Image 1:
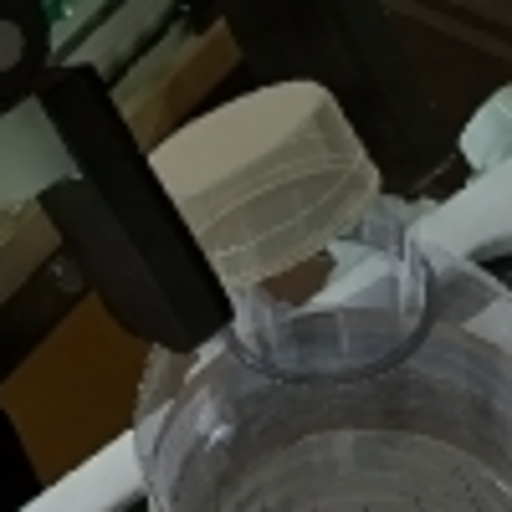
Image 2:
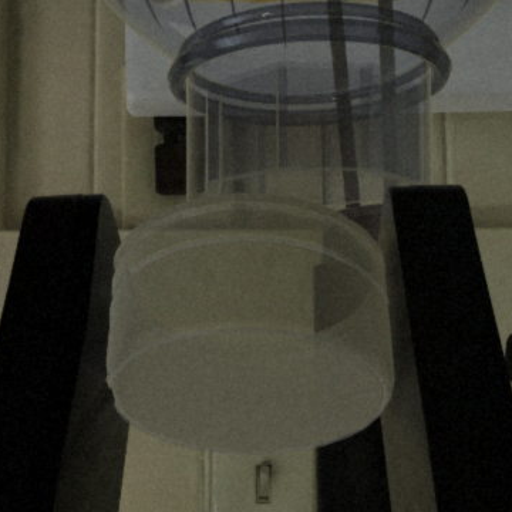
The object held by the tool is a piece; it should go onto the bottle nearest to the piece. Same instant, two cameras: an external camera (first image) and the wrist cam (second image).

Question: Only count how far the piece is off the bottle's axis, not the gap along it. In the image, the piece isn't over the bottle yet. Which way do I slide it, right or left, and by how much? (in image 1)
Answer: Right, 4.9 mm
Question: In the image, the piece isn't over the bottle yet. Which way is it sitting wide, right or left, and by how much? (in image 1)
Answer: Left, 4.9 mm
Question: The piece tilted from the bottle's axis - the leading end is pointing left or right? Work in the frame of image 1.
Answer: right
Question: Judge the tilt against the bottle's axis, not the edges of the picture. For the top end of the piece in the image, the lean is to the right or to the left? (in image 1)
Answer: left
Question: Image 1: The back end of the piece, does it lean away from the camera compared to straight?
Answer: Yes
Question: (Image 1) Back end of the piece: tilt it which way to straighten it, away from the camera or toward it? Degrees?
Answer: Toward the camera, 26°
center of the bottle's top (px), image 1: (316, 247)
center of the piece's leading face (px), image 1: (270, 227)
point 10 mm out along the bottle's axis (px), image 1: (308, 196)
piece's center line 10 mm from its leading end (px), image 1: (232, 161)
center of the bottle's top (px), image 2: (307, 189)
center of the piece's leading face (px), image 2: (248, 283)
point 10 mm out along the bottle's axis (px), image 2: (308, 287)
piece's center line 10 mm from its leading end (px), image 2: (247, 370)
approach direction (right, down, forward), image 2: [0.00, -1.00, 0.06]
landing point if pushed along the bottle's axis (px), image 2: (248, 190)
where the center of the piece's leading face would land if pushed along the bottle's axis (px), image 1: (279, 274)
